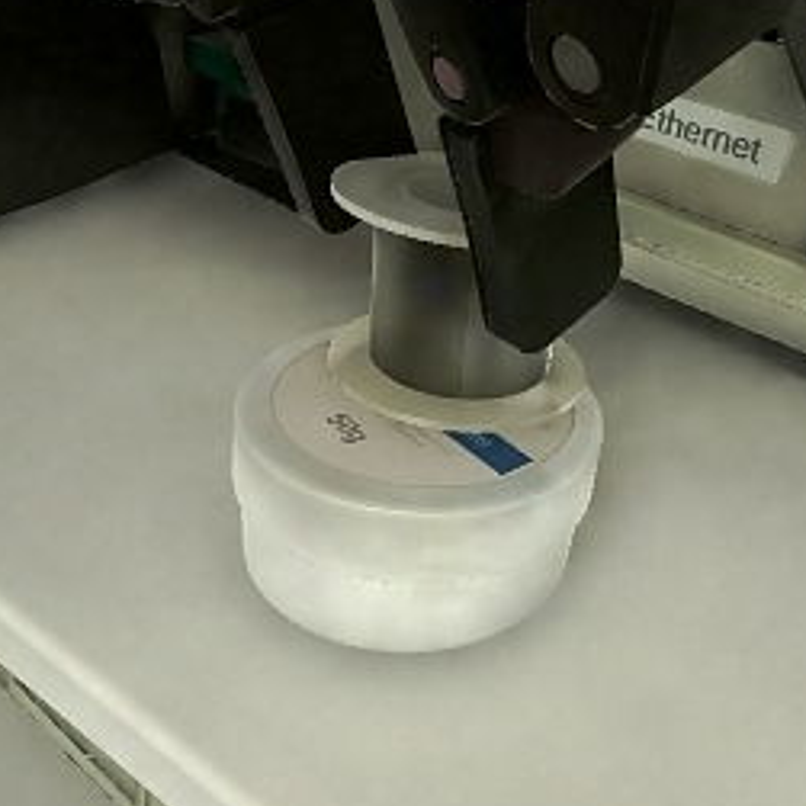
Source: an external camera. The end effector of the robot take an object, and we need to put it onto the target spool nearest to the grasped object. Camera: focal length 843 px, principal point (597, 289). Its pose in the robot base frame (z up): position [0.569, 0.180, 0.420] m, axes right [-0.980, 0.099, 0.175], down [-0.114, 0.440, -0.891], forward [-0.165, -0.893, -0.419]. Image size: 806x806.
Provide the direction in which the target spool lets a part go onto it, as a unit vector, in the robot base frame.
[0.00, 0.00, -1.00]

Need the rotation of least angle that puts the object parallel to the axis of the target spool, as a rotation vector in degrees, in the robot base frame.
[-1, 0, 0]

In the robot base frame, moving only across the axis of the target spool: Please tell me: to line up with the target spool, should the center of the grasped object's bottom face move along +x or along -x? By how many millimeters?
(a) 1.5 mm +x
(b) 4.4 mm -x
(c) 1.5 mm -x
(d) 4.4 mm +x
d

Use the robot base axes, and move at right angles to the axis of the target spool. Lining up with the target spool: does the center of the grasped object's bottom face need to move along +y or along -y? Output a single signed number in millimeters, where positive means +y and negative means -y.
8.9

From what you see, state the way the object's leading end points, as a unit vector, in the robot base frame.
[-0.01, 0.02, -1.00]

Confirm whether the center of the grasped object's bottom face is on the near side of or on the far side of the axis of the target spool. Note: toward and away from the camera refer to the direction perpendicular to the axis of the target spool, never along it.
Far side

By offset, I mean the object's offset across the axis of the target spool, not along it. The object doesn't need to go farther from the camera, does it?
No, it doesn't.
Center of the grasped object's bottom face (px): (459, 364)
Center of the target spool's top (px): (429, 395)
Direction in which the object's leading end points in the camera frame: [-0.17, 0.90, 0.40]
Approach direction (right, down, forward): [-0.17, 0.89, 0.42]
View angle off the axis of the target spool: 57 deg
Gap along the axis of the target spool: 1.3 mm
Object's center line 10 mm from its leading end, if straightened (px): (466, 314)
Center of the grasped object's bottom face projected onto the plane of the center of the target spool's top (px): (459, 370)
